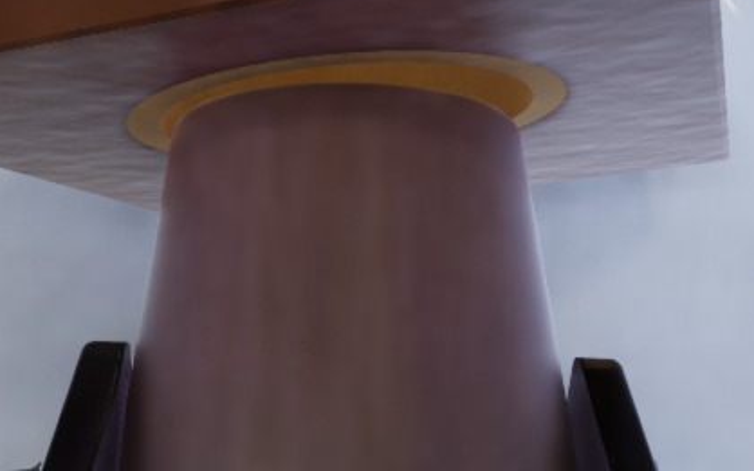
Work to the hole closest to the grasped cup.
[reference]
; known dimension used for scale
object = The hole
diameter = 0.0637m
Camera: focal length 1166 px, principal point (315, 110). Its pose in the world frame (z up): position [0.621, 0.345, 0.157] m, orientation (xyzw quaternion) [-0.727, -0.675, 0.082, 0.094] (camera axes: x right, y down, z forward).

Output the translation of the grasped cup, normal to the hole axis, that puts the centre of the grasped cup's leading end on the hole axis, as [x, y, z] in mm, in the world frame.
[0.0, 0.4, -5.7]
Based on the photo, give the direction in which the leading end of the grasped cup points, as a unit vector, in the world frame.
[-1.00, 0.09, -0.02]
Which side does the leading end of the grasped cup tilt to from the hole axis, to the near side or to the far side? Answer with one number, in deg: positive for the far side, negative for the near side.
1.4
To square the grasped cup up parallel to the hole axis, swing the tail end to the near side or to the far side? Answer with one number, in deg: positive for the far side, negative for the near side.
1.4
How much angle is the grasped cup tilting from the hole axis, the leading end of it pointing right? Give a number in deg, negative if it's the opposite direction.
4.7
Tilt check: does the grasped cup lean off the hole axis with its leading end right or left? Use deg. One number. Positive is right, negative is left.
4.7
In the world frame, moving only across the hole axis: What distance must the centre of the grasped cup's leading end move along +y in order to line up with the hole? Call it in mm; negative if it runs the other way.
0
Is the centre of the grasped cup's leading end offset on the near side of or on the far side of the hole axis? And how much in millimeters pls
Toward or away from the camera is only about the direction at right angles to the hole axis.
Near side, 6 mm
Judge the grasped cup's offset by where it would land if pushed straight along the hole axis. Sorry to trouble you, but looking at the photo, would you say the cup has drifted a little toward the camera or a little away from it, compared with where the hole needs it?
toward
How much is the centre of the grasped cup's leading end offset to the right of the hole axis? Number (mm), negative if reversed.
0
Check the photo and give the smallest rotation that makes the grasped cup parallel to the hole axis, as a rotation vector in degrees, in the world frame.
[0, 1, 5]
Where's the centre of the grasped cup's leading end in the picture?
(346, 127)
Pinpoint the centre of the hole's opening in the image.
(346, 116)
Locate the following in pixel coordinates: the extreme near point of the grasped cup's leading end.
(342, 77)
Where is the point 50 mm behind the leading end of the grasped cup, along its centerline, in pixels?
(344, 441)
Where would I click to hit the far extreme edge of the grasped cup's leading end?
(349, 165)
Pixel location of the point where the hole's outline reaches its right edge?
(533, 102)
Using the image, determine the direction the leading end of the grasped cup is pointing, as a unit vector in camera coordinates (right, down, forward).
[0.01, -0.96, 0.27]
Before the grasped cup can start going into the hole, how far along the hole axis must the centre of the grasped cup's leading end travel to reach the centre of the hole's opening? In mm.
3 mm
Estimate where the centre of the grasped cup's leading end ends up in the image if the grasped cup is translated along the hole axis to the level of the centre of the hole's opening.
(344, 108)
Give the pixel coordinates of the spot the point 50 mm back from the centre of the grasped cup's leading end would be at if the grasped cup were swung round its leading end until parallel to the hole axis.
(371, 440)
